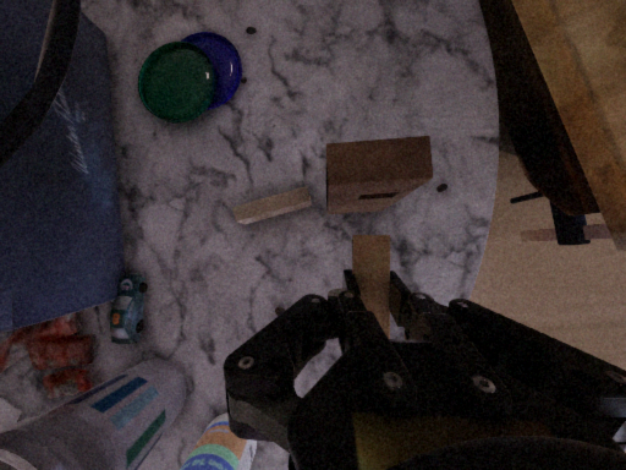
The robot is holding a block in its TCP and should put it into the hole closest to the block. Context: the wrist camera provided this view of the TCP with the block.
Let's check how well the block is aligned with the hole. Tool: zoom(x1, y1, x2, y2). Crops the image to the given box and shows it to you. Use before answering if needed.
zoom(270, 160, 460, 350)
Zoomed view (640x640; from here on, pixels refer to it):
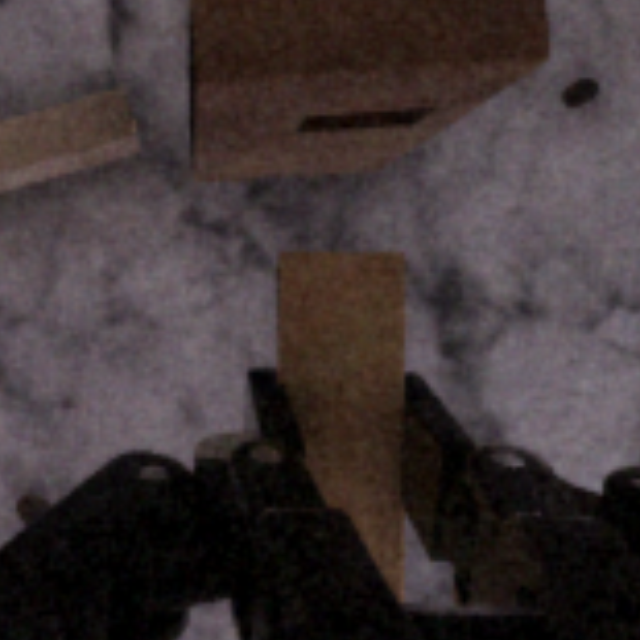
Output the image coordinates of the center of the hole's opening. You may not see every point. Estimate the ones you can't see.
[362, 121]
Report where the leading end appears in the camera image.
[339, 253]
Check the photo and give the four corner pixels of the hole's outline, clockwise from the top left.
[305, 116], [437, 107], [413, 125], [294, 133]
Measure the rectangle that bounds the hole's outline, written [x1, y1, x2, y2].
[294, 107, 437, 133]
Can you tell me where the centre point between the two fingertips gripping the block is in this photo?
[326, 412]
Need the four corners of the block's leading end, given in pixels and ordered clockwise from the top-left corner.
[278, 251], [405, 252], [396, 255], [280, 254]
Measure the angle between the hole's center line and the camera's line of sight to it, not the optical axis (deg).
78 degrees
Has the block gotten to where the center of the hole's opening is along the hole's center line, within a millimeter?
no
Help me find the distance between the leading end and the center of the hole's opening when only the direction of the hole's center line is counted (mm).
28.0 mm
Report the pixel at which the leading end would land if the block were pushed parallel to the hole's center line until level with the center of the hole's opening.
[330, 124]
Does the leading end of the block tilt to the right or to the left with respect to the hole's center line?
right
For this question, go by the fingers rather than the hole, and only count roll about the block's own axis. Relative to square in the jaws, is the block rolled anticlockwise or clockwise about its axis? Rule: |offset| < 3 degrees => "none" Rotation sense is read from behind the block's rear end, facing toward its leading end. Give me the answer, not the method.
anticlockwise
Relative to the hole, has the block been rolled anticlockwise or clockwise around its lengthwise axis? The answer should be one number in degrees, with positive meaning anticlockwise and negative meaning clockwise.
9
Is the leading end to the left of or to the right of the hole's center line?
left
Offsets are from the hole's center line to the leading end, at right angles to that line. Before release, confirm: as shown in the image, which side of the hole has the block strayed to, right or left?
Left
